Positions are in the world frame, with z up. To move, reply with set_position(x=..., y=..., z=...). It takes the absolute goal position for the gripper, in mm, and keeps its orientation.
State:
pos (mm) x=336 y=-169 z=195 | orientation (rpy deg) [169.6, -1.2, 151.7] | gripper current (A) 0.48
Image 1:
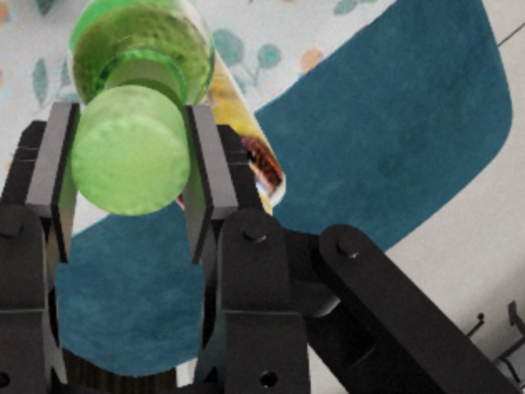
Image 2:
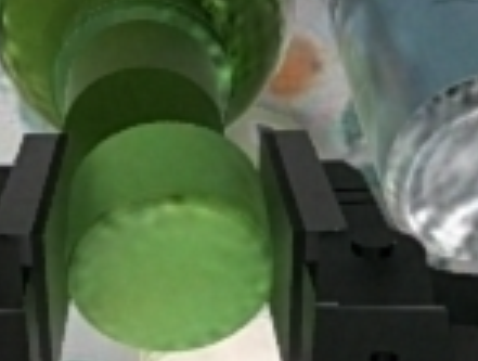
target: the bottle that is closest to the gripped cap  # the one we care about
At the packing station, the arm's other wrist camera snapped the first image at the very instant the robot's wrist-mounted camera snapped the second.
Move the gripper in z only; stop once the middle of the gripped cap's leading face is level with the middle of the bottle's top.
set_position(x=336, y=-169, z=180)
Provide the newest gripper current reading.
0.48 A
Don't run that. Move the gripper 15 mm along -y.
set_position(x=336, y=-184, z=195)
